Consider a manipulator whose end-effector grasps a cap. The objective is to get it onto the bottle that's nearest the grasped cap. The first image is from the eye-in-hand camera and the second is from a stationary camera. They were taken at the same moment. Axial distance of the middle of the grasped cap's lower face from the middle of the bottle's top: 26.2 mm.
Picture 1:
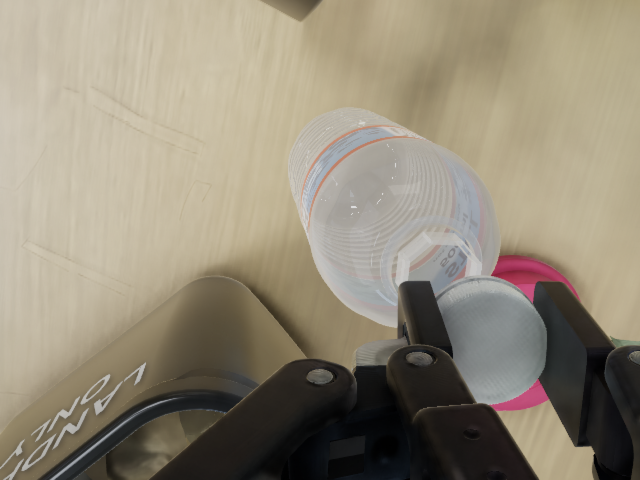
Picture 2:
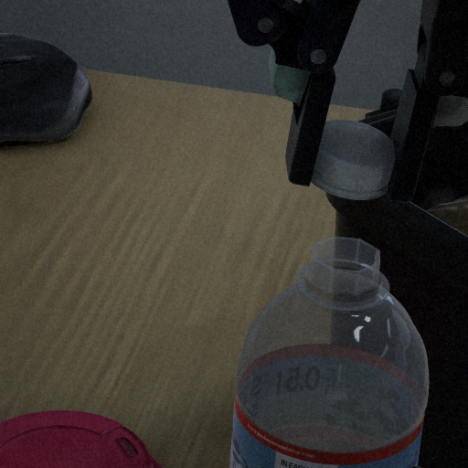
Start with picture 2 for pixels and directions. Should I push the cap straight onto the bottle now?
No. Swing the cap's rear end 8° to the left and 4° further from the camera, pivoting on its leading end. Shift the cap 2.6 mm to the right and 4.8 mm nearer to the camera. Then guide it straight on.
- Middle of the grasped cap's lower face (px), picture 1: (478, 332)
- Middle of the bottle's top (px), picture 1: (441, 278)
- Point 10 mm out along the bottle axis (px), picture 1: (452, 290)
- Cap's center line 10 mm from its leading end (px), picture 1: (487, 346)
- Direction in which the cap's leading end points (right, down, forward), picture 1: [0.03, -0.19, 0.98]
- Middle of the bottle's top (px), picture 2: (345, 254)
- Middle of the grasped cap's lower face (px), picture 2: (346, 174)
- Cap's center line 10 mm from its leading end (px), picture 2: (353, 148)
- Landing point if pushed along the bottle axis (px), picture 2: (338, 245)
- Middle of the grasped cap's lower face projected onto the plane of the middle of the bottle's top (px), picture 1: (448, 295)
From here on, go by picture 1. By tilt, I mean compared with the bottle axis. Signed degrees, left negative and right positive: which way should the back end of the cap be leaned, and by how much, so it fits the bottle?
+8°
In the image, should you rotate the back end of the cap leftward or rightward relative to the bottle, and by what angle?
Rightward, 8°
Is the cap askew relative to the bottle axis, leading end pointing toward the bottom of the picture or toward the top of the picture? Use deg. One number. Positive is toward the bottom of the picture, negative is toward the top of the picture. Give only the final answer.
5
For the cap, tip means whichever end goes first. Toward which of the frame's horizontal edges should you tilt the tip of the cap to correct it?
Toward the top edge
